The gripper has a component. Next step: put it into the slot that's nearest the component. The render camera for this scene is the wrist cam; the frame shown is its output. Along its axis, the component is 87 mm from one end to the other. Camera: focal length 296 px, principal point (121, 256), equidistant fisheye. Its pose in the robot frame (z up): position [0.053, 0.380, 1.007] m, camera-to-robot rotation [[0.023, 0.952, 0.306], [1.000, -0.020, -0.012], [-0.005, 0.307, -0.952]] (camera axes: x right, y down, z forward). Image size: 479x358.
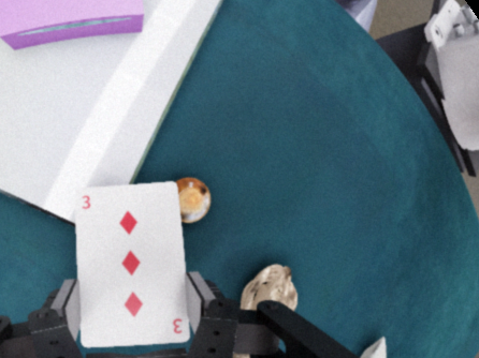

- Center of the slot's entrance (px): (73, 25)
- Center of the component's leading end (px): (125, 184)
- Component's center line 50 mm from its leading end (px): (131, 274)
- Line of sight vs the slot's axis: 62 degrees
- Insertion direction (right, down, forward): [-0.08, -0.95, -0.31]
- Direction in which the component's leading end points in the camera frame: [-0.06, -0.99, 0.14]
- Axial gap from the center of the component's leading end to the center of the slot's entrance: 0.100 m
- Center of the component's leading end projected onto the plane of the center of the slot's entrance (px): (112, 19)
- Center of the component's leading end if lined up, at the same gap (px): (86, 187)

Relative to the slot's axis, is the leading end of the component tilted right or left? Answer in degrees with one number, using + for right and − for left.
2

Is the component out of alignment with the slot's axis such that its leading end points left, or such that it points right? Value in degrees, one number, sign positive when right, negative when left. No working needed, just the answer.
2

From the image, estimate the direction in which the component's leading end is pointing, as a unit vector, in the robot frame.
[-0.90, -0.04, -0.43]

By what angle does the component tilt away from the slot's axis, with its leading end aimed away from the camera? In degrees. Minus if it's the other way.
26

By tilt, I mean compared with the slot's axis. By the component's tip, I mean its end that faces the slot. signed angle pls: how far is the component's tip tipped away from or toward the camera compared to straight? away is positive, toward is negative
+26°

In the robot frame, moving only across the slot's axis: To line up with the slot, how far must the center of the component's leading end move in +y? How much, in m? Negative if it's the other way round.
-0.022

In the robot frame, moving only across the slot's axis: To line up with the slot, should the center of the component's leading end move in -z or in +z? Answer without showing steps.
-z

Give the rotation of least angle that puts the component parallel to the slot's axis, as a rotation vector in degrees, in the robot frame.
[-1, 26, 1]

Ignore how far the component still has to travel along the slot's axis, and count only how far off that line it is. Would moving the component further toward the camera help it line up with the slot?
No

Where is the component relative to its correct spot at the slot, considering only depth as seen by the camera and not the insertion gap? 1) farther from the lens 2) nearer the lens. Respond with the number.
2
